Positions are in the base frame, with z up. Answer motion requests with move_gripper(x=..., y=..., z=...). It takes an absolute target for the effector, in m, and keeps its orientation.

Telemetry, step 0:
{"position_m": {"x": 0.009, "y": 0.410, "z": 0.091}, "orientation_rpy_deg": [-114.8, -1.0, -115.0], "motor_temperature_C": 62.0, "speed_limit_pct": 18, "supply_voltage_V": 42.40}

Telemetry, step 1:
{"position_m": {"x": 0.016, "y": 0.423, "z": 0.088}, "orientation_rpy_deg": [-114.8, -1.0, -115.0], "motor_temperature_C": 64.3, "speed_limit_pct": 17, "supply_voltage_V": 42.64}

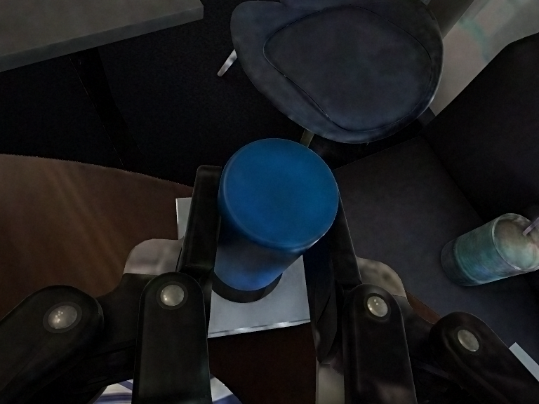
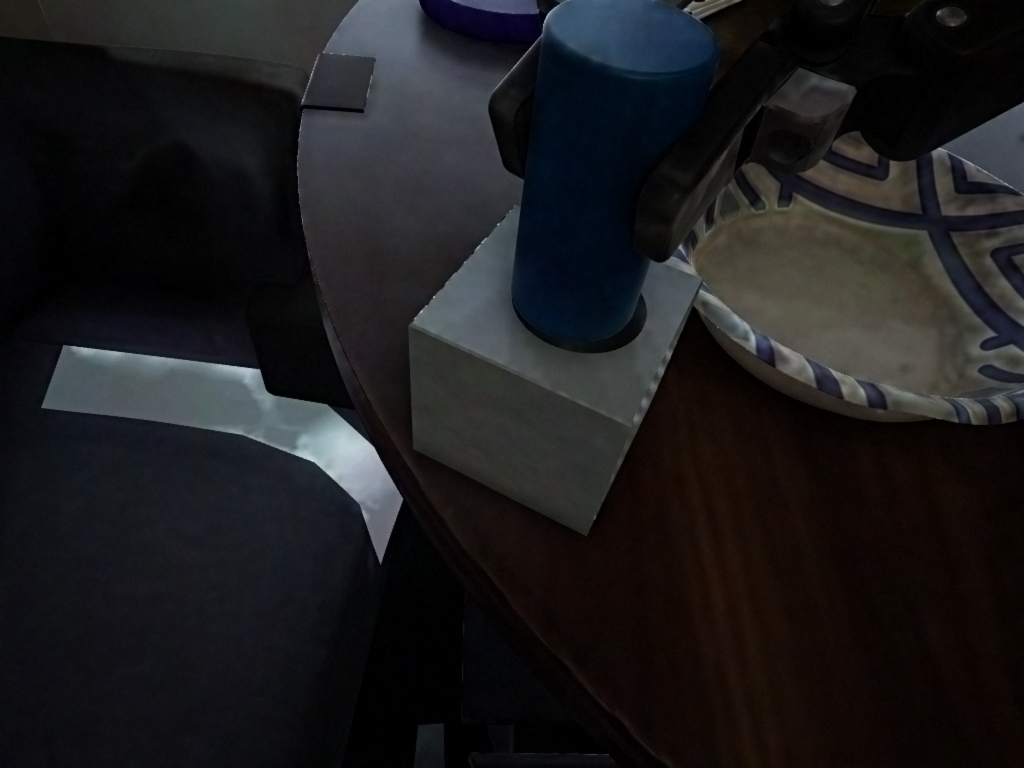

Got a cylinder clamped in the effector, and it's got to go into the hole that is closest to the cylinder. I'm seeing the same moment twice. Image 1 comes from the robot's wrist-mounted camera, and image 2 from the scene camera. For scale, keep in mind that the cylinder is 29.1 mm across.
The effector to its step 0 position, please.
move_gripper(x=0.009, y=0.410, z=0.091)
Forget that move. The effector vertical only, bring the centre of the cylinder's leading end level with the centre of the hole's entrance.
move_gripper(x=0.016, y=0.423, z=0.085)
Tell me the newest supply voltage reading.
42.64 V
